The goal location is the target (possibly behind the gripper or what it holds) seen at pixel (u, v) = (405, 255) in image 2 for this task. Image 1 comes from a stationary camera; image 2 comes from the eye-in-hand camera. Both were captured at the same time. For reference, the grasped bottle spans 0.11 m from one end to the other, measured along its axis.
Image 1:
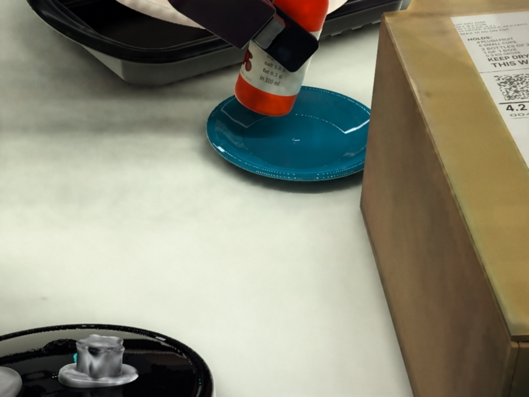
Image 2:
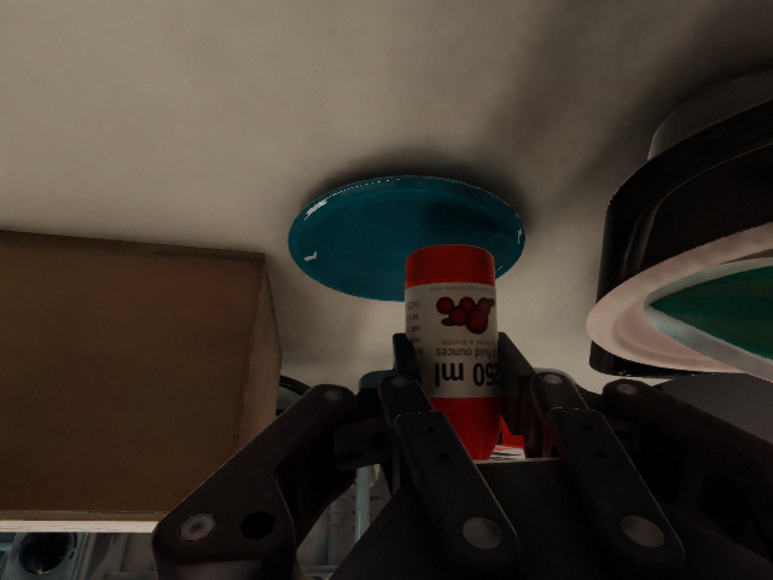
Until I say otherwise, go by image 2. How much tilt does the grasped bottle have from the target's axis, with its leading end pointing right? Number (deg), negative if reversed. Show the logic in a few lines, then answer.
Leading end at [448, 253]
50 mm back along its center line: [452, 386]
If it were straight, that would be at [456, 382]
The difference has a component of 2.3 px left
At about 2.88 px/mm, that's 2.3 / 2.88 = 0.8 mm
Its tail end leans asin(0.8 / 50) = 1° that way, so its leading end points right
=> 1
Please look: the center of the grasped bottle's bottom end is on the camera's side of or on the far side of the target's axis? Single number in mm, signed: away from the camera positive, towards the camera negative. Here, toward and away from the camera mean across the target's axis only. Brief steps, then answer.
Image 2: leading end at [448, 253], target at [405, 255]
Image 1: leading end at [261, 103], target at [296, 128]
Let g be the gap along the axis, d the offset away from image 2's camera, and s the offset to the right in image 2
s ≈ 17.5 mm
In image 2 it looks -0.7 mm out along the axis: 0.87 g + 0.5 d - 0.03 s = -0.7
In image 1 it looks -20.1 mm across the axis (right is positive): 0.91 d - 0.41 s = -20.1
Solving: g = 8.0 mm, d = -14.2 mm
=> -14.2
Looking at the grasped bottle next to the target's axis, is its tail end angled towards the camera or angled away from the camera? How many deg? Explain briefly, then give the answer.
If it were straight, the grasped bottle would be seen about 60° from end-on
It's seen about 75° from end-on
Its tail end leans 75 - 60 = 15° away from the camera, so its leading end points towards the camera
=> away, 15 degrees
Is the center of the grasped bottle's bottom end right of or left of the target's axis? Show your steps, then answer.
Leading end at [448, 253], target at [405, 255]
Gap along the axis ≈ 8.0 mm
Pushed straight in, it lands at [447, 236]
Its miss has a component of 42.9 px right
Scale that way ≈ 2.45 px/mm
Offset = 42.9 / 2.45 = 17.5 mm
=> right
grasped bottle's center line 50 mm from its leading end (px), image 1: [290, 21]
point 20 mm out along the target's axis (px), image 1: [299, 96]
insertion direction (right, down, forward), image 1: [-0.05, 0.83, 0.56]
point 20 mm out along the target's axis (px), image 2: [405, 298]
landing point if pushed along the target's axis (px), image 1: [261, 116]
